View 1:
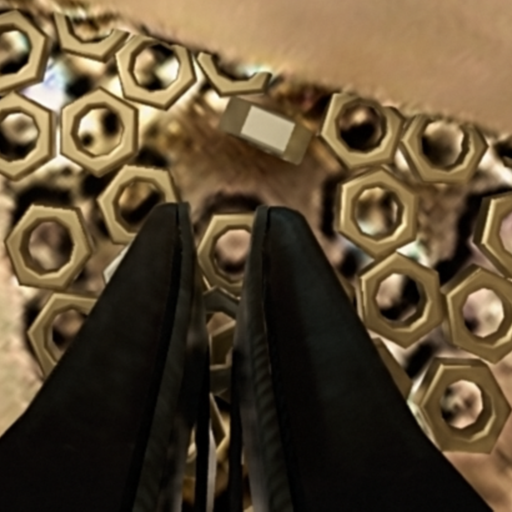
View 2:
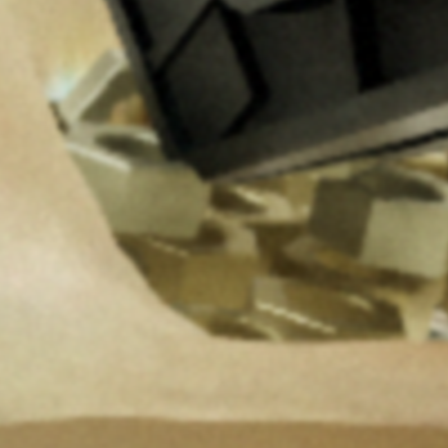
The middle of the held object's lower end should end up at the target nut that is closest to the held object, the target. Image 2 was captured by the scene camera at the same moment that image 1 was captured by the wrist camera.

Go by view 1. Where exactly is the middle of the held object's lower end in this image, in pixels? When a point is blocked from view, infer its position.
[216, 337]
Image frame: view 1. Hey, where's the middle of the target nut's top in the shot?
[178, 430]
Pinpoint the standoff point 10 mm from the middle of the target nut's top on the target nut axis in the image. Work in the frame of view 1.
[176, 458]
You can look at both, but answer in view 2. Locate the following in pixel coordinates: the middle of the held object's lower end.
[292, 157]
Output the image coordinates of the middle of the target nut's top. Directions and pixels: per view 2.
[330, 302]
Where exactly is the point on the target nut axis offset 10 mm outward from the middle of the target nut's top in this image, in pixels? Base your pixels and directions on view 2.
[374, 116]
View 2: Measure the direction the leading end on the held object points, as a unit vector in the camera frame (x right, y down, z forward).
[-0.18, 0.95, 0.26]
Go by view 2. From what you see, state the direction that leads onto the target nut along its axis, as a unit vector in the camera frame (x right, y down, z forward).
[-0.24, 0.93, 0.28]
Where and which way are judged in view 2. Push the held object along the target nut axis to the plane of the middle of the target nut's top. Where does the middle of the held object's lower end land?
[273, 241]
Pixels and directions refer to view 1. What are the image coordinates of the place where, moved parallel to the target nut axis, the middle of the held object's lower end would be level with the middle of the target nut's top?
[215, 329]
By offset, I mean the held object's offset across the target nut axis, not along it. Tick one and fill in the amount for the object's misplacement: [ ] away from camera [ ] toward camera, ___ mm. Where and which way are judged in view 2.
Away from camera, 9 mm
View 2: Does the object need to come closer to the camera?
Yes.
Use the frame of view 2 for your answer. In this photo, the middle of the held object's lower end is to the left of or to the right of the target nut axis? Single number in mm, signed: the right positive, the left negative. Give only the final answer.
-4
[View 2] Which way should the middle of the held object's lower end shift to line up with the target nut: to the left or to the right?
right
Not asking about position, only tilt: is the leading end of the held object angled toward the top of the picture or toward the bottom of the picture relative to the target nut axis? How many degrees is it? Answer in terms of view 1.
4° down
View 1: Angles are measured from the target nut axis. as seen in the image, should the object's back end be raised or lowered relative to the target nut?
it should be lowered.
